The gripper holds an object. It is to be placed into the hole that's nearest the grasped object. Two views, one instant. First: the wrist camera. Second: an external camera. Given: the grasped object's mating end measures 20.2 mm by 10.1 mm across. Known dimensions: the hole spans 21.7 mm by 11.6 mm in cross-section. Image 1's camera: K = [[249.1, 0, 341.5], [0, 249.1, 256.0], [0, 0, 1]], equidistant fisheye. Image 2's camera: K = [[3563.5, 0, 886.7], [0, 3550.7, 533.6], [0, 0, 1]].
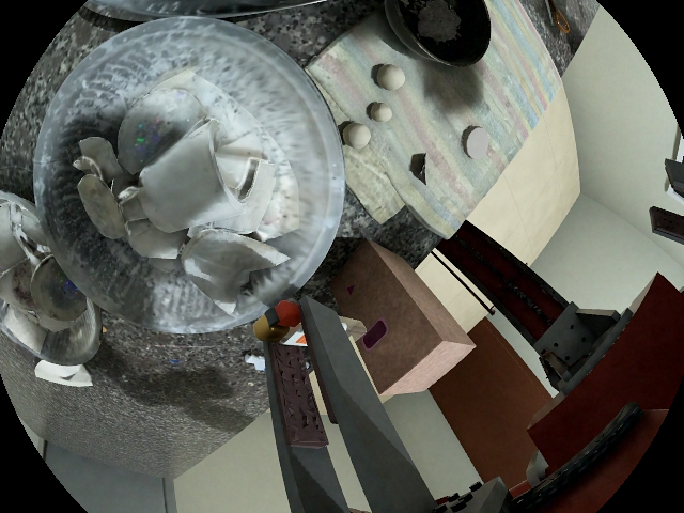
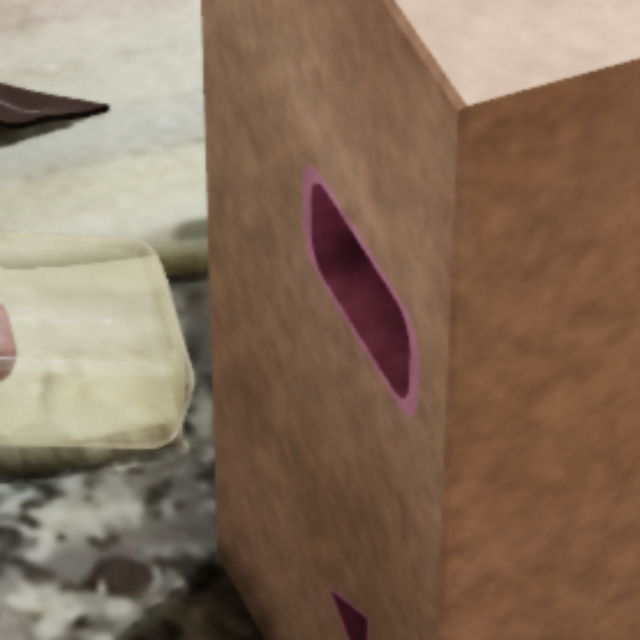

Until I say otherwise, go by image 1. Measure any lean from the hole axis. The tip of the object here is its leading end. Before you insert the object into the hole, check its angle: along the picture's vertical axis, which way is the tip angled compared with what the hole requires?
Up
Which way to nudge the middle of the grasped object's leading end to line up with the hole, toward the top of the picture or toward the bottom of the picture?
up
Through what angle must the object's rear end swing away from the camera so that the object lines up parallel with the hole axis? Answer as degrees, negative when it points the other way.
18
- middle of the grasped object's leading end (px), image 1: [354, 334]
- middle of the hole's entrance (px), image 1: [374, 334]
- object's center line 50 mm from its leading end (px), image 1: [301, 327]
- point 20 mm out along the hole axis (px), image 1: [353, 330]
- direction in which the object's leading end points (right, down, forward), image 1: [0.54, 0.32, 0.78]
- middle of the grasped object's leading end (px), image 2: [171, 343]
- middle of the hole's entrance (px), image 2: [359, 290]
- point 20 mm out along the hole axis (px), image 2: [150, 352]
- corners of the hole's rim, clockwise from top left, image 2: [311, 167], [411, 324], [408, 413], [310, 258]
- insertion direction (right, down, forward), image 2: [0.86, -0.30, 0.41]
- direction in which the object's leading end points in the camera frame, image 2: [0.88, 0.01, 0.48]
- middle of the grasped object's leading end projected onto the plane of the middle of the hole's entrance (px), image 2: [367, 285]
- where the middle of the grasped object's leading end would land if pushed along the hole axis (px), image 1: [374, 338]
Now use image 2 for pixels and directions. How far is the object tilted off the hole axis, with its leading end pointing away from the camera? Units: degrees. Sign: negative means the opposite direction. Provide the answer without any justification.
4
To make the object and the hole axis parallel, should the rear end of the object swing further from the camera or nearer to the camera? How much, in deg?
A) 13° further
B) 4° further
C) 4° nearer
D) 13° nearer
B
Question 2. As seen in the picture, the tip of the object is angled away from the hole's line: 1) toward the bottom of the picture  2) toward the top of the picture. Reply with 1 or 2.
1
